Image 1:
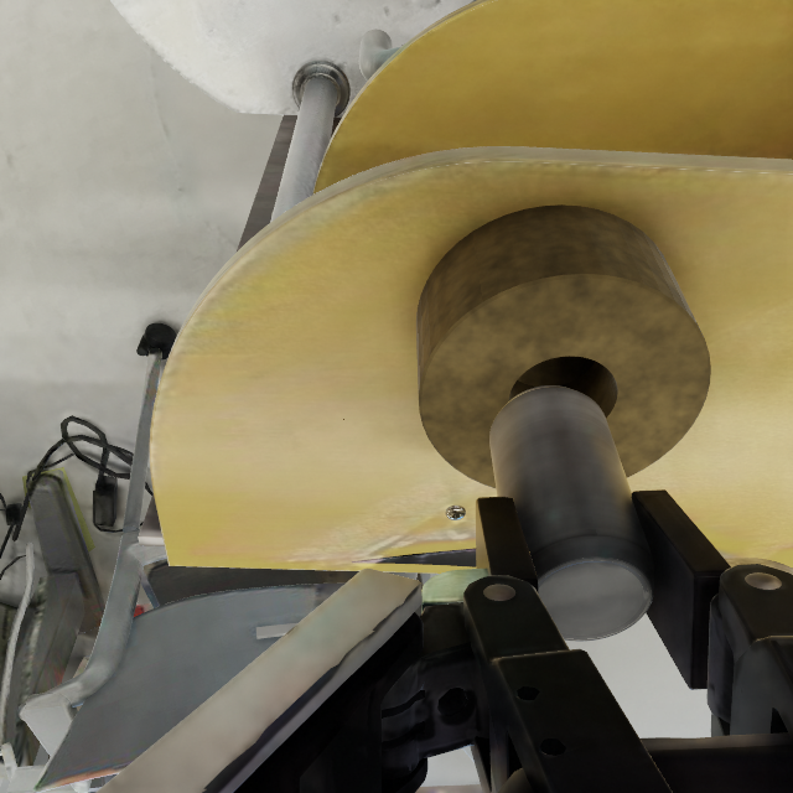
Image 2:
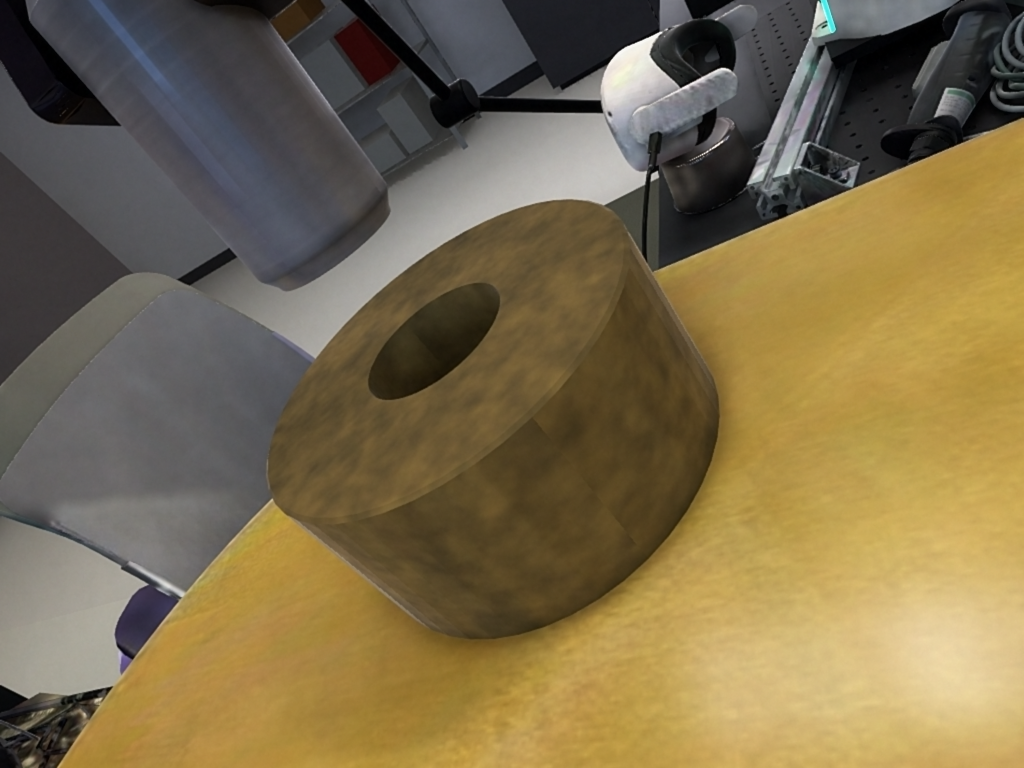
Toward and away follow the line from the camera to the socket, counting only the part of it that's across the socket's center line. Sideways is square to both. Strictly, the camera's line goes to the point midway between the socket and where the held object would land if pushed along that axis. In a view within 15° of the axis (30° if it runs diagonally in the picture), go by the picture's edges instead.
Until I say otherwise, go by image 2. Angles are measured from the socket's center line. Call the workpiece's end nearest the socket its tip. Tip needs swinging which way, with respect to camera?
Away from the camera.
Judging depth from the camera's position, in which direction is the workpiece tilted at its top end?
Away from the camera's position
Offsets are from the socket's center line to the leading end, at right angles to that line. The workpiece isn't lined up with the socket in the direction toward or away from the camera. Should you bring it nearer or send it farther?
Nearer
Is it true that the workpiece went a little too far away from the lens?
Yes
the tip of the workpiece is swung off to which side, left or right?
left
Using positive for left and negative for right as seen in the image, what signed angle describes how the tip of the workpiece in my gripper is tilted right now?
2.5°
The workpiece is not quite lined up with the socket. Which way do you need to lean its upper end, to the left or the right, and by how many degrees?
To the left, 2.5°
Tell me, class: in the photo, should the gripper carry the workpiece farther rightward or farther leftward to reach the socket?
It should carry it farther rightward.
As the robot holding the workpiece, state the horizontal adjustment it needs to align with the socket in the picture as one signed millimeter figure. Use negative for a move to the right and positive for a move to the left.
-2.4 mm
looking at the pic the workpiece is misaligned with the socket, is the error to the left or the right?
to the left
